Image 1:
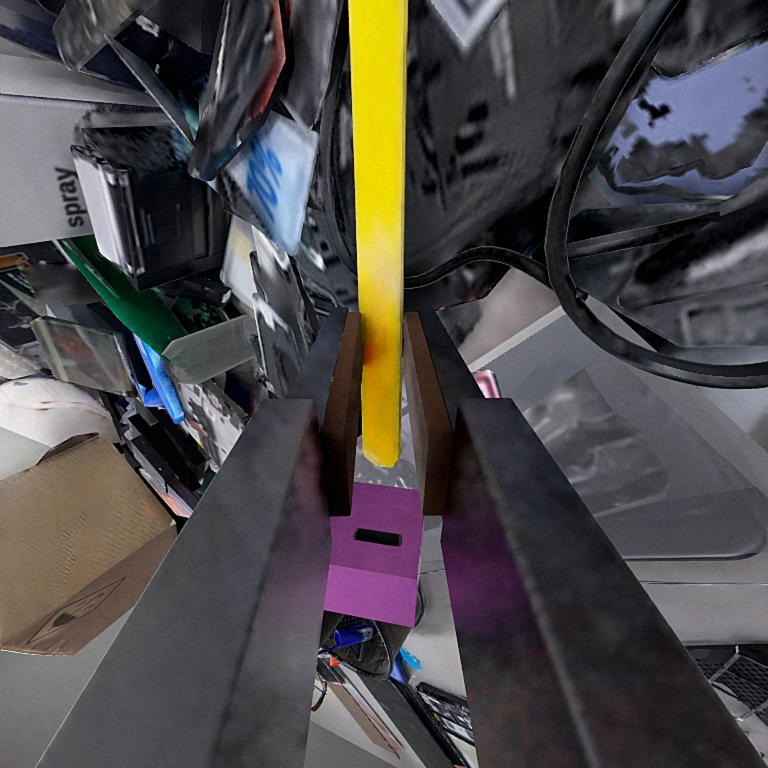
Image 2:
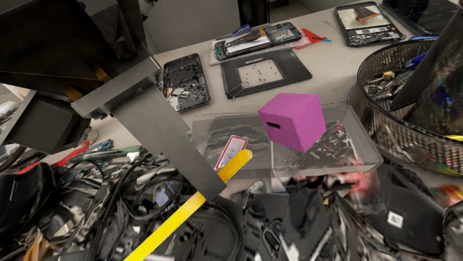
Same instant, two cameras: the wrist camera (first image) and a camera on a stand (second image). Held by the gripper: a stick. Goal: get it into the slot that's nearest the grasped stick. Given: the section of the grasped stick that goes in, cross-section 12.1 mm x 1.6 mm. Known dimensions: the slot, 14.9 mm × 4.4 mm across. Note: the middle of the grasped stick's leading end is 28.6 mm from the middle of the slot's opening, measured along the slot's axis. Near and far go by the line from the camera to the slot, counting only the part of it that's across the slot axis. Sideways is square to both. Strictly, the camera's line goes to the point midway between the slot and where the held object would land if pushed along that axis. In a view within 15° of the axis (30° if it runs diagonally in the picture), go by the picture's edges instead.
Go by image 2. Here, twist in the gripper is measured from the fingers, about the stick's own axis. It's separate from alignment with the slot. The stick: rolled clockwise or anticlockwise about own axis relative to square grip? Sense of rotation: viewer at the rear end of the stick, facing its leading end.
clockwise

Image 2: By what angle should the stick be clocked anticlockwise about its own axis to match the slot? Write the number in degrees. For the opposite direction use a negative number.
15

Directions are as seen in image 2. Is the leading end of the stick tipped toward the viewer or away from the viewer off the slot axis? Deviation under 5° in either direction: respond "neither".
neither

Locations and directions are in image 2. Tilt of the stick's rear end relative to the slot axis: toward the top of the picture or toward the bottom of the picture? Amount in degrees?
down, 1°

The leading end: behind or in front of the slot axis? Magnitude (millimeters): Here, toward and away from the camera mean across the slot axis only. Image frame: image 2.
behind, 3.0 mm

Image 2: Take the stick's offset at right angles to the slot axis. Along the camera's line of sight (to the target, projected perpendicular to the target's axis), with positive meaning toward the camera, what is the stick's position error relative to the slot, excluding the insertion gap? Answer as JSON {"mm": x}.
{"mm": -3.0}
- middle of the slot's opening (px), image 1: x=377, y=537
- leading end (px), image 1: x=380, y=466
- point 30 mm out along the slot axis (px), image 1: x=374, y=472
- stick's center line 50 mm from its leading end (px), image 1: x=377, y=302
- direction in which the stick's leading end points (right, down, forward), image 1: [0.01, 0.86, 0.51]
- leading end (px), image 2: x=250, y=150
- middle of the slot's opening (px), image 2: x=273, y=125
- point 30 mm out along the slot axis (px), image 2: x=247, y=148
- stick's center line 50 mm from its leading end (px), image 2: x=201, y=196
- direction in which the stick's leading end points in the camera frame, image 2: [0.73, -0.63, 0.26]
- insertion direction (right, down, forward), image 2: [0.74, -0.61, 0.28]
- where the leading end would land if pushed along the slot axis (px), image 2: x=274, y=128
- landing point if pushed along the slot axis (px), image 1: x=382, y=527

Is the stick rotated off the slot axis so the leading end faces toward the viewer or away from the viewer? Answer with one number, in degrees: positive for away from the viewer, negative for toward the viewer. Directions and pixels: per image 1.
-2

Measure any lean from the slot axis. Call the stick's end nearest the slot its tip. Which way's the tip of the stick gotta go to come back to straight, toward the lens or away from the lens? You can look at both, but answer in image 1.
Away

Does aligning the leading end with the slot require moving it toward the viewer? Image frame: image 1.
yes

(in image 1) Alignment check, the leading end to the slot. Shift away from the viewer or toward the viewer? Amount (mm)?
toward, 3.7 mm
